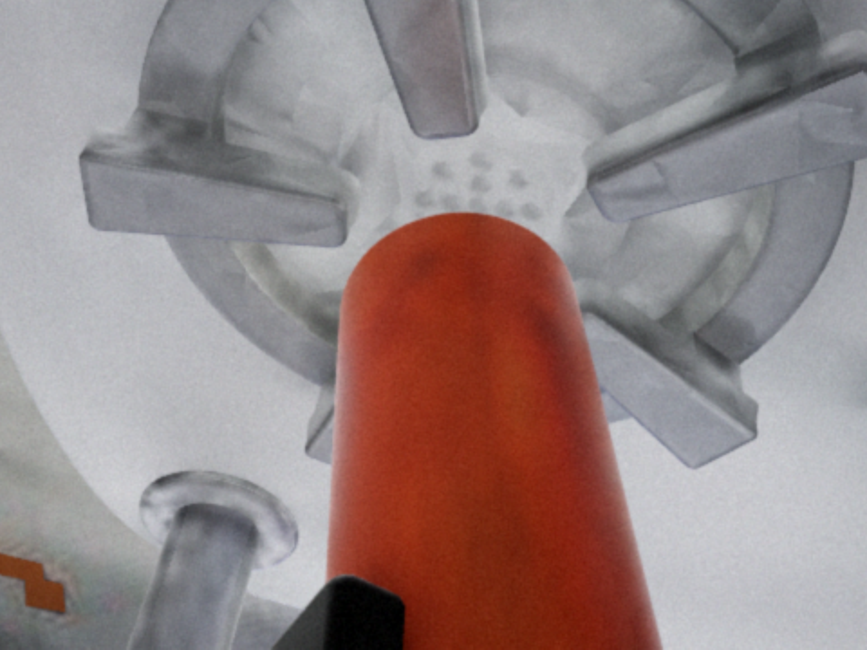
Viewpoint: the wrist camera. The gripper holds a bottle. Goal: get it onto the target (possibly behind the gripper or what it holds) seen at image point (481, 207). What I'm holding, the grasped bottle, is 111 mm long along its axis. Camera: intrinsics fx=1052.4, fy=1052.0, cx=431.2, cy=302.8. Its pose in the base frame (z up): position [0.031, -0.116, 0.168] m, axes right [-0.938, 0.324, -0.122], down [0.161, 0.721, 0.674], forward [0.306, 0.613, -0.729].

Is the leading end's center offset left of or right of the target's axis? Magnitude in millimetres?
left, 1 mm
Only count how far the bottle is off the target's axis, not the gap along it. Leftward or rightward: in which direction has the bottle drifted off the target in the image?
Leftward
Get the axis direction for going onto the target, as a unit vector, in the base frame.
[0.00, 0.00, -1.00]
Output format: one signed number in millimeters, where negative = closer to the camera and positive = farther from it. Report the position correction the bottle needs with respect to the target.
10
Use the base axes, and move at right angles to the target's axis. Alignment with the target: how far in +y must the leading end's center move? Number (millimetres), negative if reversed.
10
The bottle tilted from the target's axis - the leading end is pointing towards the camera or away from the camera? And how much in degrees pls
away, 11°
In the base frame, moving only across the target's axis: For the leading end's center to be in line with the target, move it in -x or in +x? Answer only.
+x
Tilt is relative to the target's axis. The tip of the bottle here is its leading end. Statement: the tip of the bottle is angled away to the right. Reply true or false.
false
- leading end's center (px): [458, 312]
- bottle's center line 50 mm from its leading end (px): [487, 556]
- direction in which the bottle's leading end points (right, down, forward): [-0.04, -0.54, 0.84]
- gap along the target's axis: 39 mm
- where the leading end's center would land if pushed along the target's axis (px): [480, 162]
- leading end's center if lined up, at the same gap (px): [459, 358]
